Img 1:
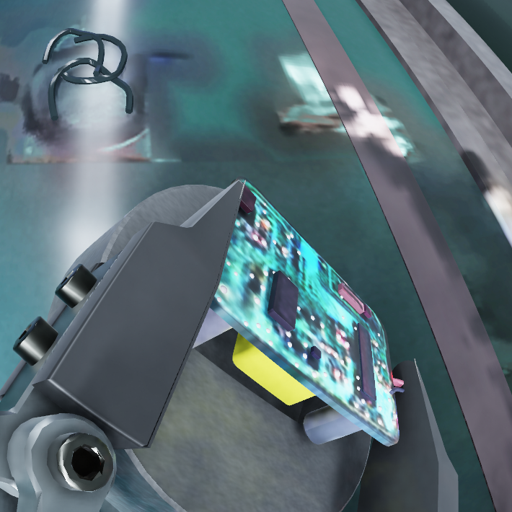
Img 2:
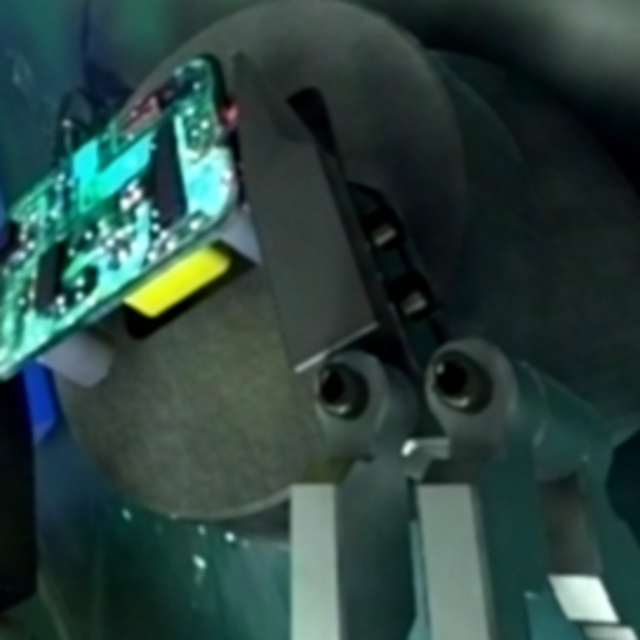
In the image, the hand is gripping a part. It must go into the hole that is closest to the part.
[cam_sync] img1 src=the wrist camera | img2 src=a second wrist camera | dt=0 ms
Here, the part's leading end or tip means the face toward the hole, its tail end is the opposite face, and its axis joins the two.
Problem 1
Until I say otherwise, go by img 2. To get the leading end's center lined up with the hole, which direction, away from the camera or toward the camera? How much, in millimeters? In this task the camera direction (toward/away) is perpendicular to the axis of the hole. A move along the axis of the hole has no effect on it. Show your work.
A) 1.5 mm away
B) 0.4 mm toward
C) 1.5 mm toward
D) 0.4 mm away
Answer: Img 2: leading end at (178, 265), hole at (218, 215)
Img 1: leading end at (255, 355), hole at (270, 350)
Let g be the gap along the axis, d the offset away from img 2's camera, and s the offset downward in img 2
s ≈ 12.1 mm
In img 2 it looks 2.2 mm out along the axis: 0.74 g + 0.67 d - 0.03 s = 2.2
In img 1 it looks -0.3 mm across the axis (down is positive): -0.99 d - 0.15 s = -0.3
Solving: g = 4.8 mm, d = -1.5 mm
So: A
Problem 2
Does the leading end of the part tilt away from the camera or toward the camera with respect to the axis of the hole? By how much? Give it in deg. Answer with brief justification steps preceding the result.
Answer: If it were straight, the part would be seen about 49° from end-on
It's seen about 54° from end-on
Its tail end leans 54 - 49 = 5° away from the camera, so its leading end points toward the camera
So: Toward, 5°
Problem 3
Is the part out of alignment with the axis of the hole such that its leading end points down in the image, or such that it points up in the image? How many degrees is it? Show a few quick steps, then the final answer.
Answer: Leading end at (178, 265)
20 mm back along its center line: (103, 215)
If it were straight, that would be at (103, 226)
The difference has a component of 9.3 px up in the image
At about 5.67 px/mm, that's 9.3 / 5.67 = 1.6 mm
Its tail end leans asin(1.6 / 20) = 5° that way, so its leading end points down in the image
So: Down, 5°
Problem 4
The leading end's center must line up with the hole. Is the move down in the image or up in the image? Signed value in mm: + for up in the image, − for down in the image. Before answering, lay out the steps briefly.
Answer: Leading end at (178, 265), hole at (218, 215)
Gap along the axis ≈ 5.0 mm
Pushed straight in, it lands at (195, 274)
Its miss has a component of 63.0 px down in the image
Scale that way ≈ 5.18 px/mm
Offset = 63.0 / 5.18 = 12.2 mm
So: 12.2
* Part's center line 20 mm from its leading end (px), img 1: (323, 321)
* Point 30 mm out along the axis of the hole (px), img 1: (364, 312)
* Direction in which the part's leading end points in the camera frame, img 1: [-0.76, 0.56, 0.33]
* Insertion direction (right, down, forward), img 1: [-0.74, 0.52, 0.44]
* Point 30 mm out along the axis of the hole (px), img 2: (110, 152)
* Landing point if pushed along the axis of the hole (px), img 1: (240, 360)
